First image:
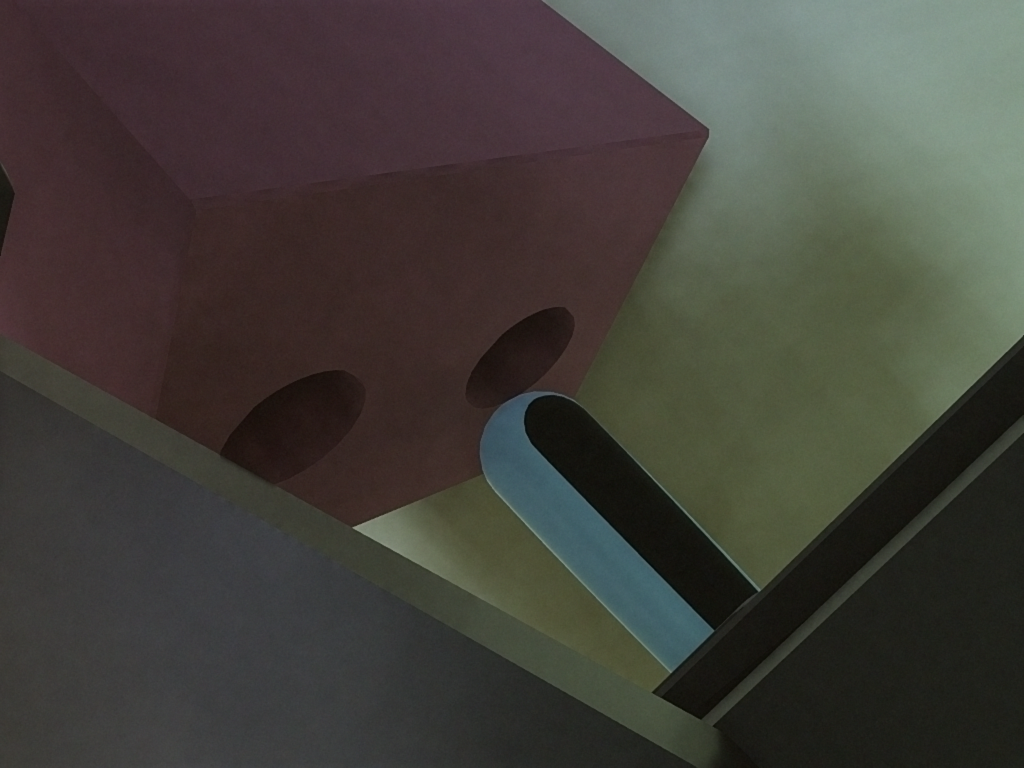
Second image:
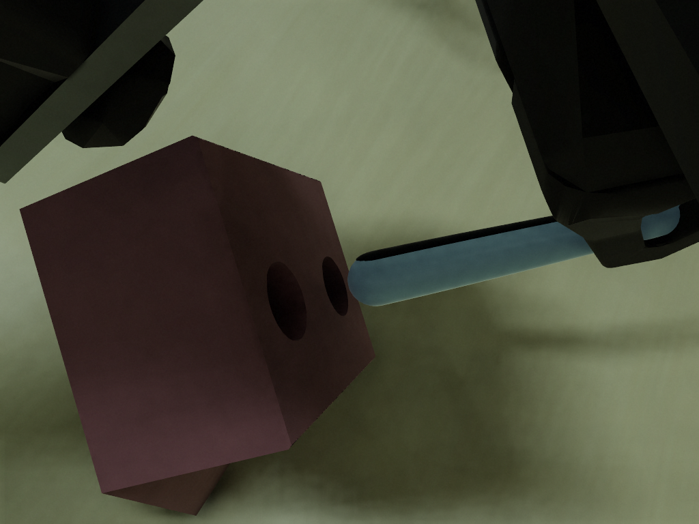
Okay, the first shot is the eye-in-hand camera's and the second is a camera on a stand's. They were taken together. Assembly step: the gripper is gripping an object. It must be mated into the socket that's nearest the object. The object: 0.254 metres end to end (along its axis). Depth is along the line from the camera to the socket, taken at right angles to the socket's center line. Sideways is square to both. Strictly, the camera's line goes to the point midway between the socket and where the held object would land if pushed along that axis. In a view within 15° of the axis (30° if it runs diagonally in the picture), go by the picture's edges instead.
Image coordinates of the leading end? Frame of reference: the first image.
(501, 408)

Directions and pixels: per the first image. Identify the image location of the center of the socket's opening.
(521, 358)

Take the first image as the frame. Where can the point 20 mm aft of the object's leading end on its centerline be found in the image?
(618, 532)

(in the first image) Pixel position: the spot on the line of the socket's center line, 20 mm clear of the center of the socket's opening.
(630, 467)

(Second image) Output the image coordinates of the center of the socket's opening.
(335, 286)

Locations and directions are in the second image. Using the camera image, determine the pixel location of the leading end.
(348, 284)

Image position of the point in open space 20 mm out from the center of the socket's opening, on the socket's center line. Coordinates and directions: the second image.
(408, 263)

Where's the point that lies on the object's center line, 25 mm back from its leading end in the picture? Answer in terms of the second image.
(451, 264)

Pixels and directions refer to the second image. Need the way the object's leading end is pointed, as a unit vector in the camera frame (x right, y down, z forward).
[-0.97, 0.20, 0.16]

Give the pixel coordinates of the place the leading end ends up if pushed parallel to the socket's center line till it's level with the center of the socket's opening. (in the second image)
(327, 291)

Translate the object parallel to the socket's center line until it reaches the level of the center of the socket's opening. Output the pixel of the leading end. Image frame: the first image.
(471, 378)

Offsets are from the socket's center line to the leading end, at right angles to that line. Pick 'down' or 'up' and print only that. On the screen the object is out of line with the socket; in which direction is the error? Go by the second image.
down

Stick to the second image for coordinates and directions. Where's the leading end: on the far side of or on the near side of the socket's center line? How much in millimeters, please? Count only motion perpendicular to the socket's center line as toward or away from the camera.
Near side, 8.3 mm

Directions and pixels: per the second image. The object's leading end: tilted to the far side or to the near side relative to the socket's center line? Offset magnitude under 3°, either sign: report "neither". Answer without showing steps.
Near side

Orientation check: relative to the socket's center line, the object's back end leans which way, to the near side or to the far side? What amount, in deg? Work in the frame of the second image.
Far side, 6°

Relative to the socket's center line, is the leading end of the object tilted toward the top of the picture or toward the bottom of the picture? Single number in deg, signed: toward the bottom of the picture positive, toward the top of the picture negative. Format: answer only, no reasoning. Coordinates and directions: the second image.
-6
